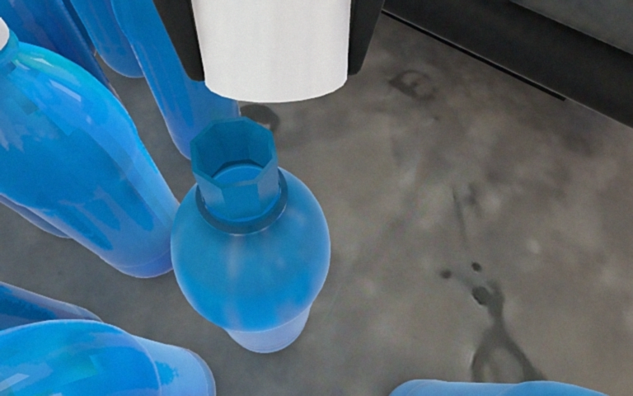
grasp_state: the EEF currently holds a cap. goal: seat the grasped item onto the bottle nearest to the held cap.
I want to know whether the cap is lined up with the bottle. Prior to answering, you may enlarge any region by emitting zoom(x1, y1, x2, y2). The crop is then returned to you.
zoom(100, 0, 410, 310)
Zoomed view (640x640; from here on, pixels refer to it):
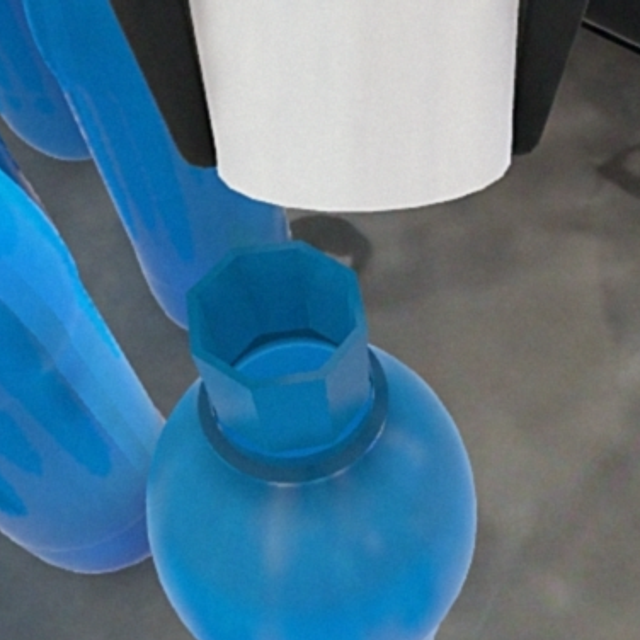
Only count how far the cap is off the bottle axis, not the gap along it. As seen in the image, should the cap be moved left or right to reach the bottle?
Left
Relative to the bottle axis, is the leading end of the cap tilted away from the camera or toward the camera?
toward
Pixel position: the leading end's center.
(366, 157)
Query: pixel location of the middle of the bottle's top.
(276, 310)
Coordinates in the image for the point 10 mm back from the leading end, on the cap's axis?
(359, 54)
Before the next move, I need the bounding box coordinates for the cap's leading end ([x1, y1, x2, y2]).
[218, 117, 510, 211]
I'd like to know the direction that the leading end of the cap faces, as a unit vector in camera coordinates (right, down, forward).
[0.00, 0.80, 0.60]
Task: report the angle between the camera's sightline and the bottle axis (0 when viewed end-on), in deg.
36 degrees
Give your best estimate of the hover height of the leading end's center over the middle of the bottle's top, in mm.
27.3 mm
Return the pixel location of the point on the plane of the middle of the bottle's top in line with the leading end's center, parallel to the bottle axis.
(368, 306)
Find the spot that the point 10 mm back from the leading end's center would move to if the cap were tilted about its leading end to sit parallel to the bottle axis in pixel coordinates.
(364, 75)
